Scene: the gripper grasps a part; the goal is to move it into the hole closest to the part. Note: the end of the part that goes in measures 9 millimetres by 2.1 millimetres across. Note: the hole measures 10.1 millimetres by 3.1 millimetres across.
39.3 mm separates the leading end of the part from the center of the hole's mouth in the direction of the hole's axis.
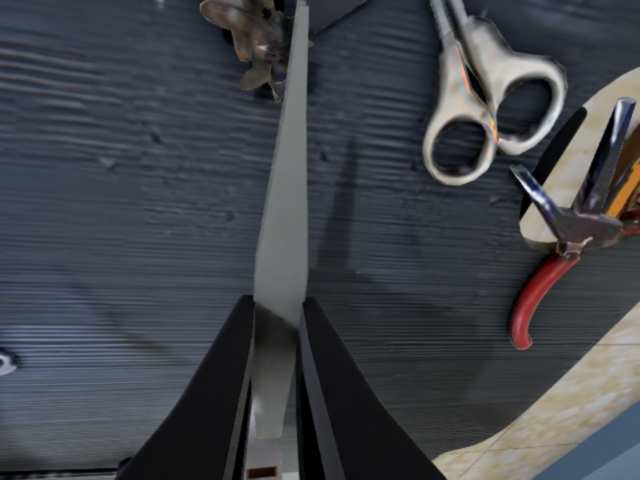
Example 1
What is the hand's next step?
Turn the part 2 degrees counterclockwise, as seen from its tail end. Move the part 0.7 mm left and 3.6 mm to the far side. Then slide it straight in.
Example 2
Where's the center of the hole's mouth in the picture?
[261, 472]
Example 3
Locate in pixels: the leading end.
[267, 435]
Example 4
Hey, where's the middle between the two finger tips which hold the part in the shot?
[277, 313]
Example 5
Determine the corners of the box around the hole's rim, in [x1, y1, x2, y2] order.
[248, 467, 275, 478]
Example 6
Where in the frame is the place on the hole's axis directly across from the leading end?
[266, 423]
